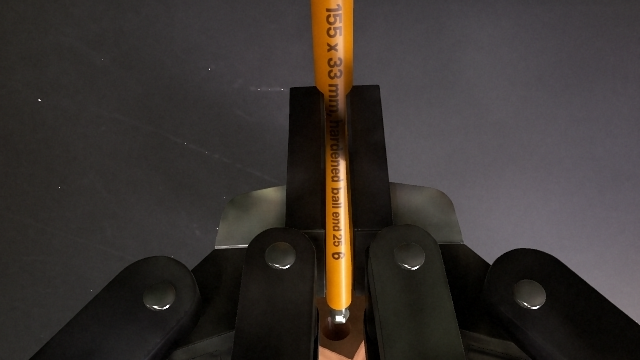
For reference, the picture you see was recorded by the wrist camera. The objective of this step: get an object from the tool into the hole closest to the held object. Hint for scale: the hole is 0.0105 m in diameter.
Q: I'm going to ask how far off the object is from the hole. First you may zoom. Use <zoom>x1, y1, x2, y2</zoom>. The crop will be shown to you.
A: <zoom>250, 200, 410, 360</zoom>
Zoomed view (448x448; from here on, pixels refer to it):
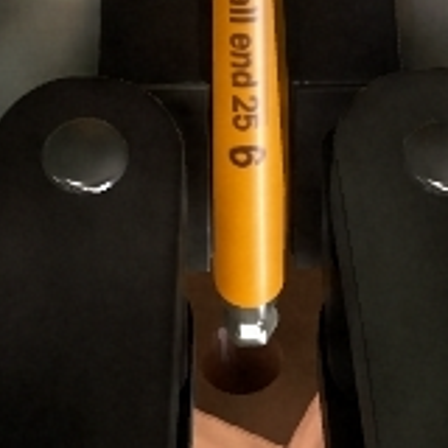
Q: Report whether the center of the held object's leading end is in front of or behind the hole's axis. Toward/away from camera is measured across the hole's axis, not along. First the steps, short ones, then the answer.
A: Leading end at (250, 327), hole at (240, 358)
Gap along the axis ≈ 17.2 mm
Pushed straight in, it lands at (253, 412)
Its miss has a component of 53.9 px toward the viewer
Scale that way ≈ 6.97 px/mm
Offset = 53.9 / 6.97 = 7.7 mm
Answer: in front
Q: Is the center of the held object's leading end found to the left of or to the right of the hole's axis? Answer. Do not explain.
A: right
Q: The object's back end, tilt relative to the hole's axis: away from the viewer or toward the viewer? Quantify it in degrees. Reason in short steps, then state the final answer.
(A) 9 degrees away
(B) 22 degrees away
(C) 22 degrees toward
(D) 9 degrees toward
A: If it were straight, the object would be seen about 36° from end-on
It's seen about 27° from end-on
Its back end leans 36 - 27 = 9° toward the viewer, so its leading end points away from the viewer
Answer: D
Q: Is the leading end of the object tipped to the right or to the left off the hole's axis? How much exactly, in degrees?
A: 1 degree left
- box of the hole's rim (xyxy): [198, 323, 283, 394]
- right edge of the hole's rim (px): (283, 356)
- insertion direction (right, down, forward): [0.04, 0.74, 0.68]
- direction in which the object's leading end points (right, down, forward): [0.03, 0.63, 0.78]
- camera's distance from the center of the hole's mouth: 23.5 cm
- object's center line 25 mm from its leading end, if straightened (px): (244, 186)
